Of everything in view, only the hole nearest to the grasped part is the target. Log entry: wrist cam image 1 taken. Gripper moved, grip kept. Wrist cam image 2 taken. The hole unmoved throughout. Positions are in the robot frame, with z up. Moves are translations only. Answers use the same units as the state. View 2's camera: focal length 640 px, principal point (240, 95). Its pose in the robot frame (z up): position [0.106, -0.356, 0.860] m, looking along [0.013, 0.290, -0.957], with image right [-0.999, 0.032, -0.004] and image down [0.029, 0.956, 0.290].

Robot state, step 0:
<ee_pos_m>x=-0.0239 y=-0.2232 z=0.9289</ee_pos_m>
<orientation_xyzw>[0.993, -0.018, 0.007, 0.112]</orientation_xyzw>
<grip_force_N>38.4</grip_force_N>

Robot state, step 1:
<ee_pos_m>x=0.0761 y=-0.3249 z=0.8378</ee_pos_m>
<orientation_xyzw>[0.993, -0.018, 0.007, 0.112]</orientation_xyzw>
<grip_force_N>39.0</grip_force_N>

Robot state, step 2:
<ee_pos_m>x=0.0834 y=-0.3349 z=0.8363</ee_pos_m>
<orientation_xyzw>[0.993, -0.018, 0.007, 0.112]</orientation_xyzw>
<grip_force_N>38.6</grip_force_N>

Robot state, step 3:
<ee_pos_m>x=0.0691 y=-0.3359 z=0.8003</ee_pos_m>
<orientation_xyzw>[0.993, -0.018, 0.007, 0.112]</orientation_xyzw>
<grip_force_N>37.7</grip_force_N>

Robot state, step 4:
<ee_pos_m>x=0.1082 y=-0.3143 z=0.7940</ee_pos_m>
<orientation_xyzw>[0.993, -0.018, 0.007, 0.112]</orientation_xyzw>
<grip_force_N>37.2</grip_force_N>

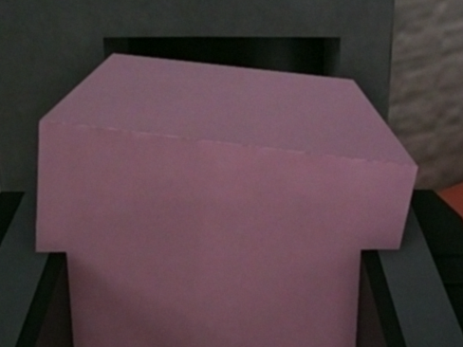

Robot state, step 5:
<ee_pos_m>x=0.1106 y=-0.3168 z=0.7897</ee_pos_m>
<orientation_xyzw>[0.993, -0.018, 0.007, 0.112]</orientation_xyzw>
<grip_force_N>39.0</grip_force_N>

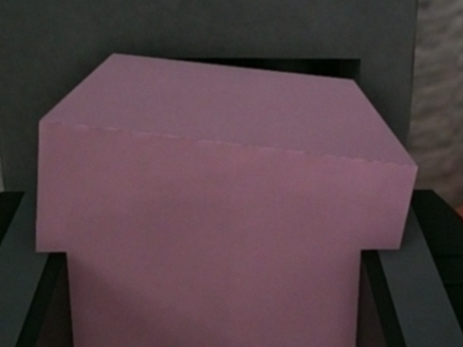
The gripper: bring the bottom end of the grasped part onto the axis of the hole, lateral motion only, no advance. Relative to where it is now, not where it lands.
x=-0.0027 y=0.0008 z=0.0000
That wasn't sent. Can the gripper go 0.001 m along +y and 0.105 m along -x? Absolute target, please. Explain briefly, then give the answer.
Now at x=0.1106 y=-0.3168 z=0.7897
Move by x=-0.1050 y=0.0010 z=0.0000
x: 0.1106 - 0.1050 = 0.0056
y: -0.3168 + 0.0010 = -0.3158
z: 0.7897 + 0.0000 = 0.7897
So: x=0.0056 y=-0.3158 z=0.7897
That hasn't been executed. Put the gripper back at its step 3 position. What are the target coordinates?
x=0.0691 y=-0.3359 z=0.8003
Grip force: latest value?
39.0 N
